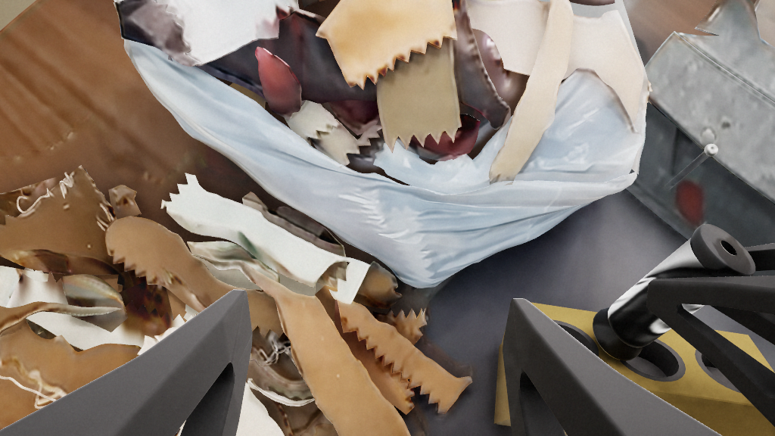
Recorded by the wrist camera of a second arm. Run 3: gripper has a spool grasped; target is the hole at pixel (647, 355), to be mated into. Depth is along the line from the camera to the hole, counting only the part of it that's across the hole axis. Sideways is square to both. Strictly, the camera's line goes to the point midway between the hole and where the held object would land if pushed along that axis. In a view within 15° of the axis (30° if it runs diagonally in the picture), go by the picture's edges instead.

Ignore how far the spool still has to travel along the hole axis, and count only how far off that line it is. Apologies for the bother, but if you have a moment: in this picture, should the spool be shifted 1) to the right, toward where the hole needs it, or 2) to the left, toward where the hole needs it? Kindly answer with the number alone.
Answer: 1
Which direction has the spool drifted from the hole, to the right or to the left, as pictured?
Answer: It has drifted to the left.
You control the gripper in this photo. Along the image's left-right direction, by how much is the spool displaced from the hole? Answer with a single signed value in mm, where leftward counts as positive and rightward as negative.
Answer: +18.5 mm
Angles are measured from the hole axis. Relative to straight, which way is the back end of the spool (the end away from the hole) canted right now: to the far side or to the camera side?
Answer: Camera side
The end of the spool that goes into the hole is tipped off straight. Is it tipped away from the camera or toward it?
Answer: away
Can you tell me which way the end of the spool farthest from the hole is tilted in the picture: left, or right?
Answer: Right
